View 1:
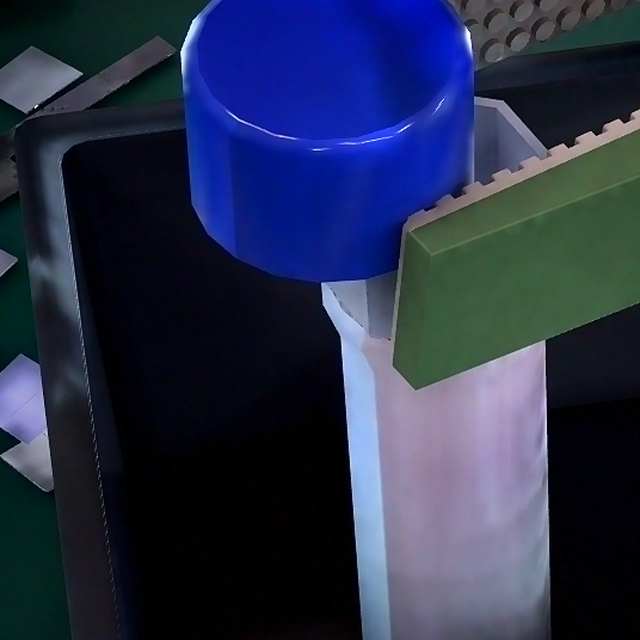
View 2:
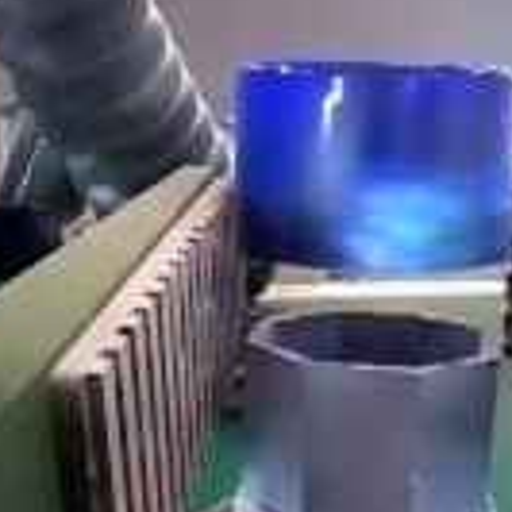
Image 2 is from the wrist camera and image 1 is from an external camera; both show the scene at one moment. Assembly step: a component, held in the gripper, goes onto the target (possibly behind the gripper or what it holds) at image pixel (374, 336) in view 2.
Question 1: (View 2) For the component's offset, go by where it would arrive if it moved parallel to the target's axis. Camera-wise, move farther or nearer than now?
Nearer
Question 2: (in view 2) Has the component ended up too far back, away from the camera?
Yes
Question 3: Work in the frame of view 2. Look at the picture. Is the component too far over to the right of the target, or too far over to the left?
left
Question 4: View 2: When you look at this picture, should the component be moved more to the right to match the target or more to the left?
right
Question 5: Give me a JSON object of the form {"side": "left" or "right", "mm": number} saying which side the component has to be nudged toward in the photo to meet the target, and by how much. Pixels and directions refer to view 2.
{"side": "right", "mm": 1}
